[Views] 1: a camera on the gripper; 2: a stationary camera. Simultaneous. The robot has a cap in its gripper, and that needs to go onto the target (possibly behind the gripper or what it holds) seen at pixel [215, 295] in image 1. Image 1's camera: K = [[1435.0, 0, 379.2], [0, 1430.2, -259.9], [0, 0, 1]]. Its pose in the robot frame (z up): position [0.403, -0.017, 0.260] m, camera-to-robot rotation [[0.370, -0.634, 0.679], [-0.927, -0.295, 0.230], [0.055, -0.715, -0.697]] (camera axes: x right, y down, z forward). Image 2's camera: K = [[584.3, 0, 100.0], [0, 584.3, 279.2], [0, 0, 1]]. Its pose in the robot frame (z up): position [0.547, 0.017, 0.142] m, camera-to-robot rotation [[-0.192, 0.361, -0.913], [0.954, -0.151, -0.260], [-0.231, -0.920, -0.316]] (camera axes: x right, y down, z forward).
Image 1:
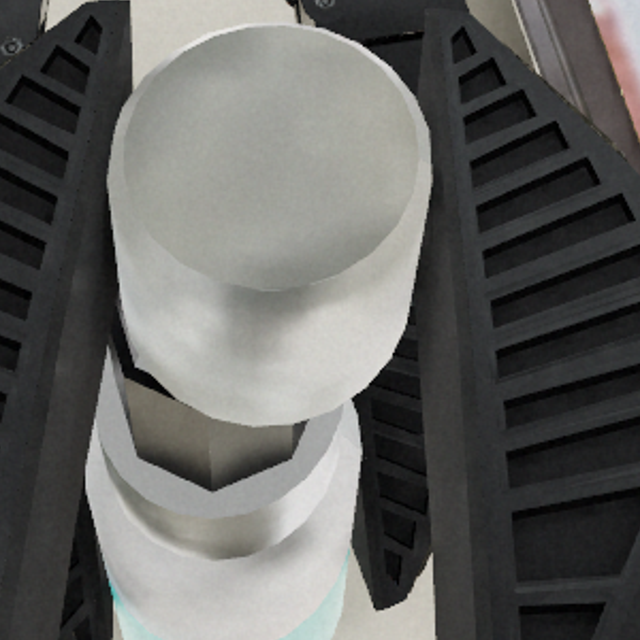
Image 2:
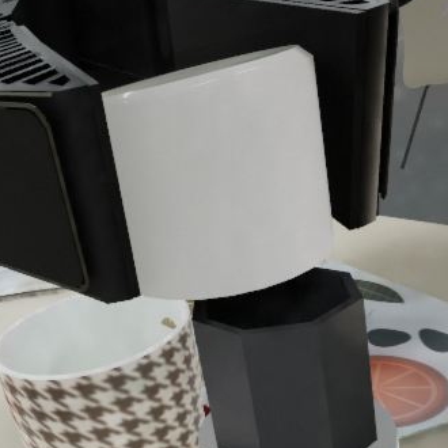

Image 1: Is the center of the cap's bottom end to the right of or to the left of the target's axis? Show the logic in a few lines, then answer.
Leading end at [268, 277], target at [215, 295]
Gap along the axis ≈ 7.8 mm
Pushed straight on, it lands at [267, 310]
Its miss has a component of 51.9 px right
Scale that way ≈ 9.24 px/mm
Offset = 51.9 / 9.24 = 5.6 mm
Answer: Right
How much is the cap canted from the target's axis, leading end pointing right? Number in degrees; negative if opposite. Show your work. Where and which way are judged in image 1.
Leading end at [268, 277]
20 mm back along its center line: [271, 179]
If it were straight, that would be at [268, 182]
The difference has a component of 3.2 px right
At about 10.54 px/mm, that's 3.2 / 10.54 = 0.3 mm
Its back end leans asin(0.3 / 20) = 1° that way, so its leading end points left
Answer: -1
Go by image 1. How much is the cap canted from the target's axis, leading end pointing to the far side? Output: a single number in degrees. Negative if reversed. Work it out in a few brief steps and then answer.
Leading end at [268, 277]
20 mm back along its center line: [271, 179]
If it were straight, that would be at [268, 182]
The difference has a component of 3.2 px to the far side
At about 9.61 px/mm, that's 3.2 / 9.61 = 0.3 mm
Its back end leans asin(0.3 / 20) = 1° that way, so its leading end points to the near side
Answer: -1
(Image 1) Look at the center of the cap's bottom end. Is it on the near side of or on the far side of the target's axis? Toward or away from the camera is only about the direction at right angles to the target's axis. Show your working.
Image 1: leading end at [268, 277], target at [215, 295]
Image 2: leading end at [222, 254], target at [271, 295]
Let g be the gap along the axis, d the offset away from image 1's camera, and s the offset to the right in image 1
s ≈ 5.6 mm
In image 1 it looks 1.2 mm out along the axis: 0.42 g + 0.91 d - 0.04 s = 1.2
In image 2 it looks 6.8 mm out along the axis: 0.92 g - 0.35 d - 0.18 s = 6.8
Solving: g = 7.7 mm, d = -2.0 mm
Answer: Near side
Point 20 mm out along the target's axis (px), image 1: [210, 206]
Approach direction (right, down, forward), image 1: [-0.06, 0.72, 0.70]
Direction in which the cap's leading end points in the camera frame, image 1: [-0.07, 0.73, 0.68]
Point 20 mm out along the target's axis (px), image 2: [251, 162]
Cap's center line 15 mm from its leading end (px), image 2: [203, 152]
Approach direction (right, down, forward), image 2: [0.23, 0.92, 0.32]
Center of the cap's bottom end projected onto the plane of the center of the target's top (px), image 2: [231, 303]
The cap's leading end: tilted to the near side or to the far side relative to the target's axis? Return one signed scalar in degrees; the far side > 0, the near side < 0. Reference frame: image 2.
1
